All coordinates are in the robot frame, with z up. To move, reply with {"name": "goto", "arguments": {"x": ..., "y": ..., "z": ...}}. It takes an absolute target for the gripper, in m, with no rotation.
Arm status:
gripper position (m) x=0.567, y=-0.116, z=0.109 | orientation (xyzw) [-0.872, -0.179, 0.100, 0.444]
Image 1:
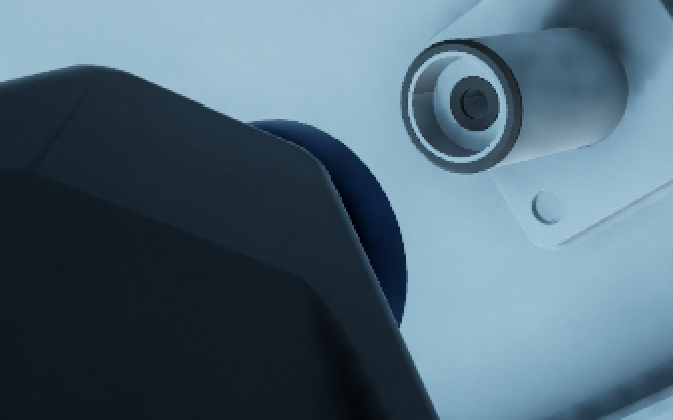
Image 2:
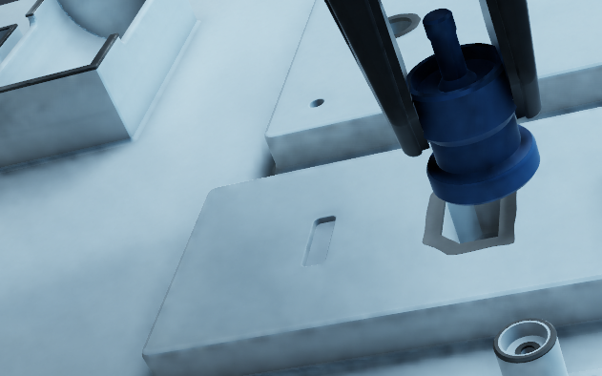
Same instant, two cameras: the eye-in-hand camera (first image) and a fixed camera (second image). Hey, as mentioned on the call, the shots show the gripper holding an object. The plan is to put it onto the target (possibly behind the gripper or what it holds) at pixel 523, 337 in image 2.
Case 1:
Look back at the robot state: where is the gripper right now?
x=0.567, y=-0.116, z=0.109
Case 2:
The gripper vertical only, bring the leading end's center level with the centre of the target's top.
{"name": "goto", "arguments": {"x": 0.567, "y": -0.116, "z": 0.088}}
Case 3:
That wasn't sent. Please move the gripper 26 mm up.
{"name": "goto", "arguments": {"x": 0.567, "y": -0.116, "z": 0.135}}
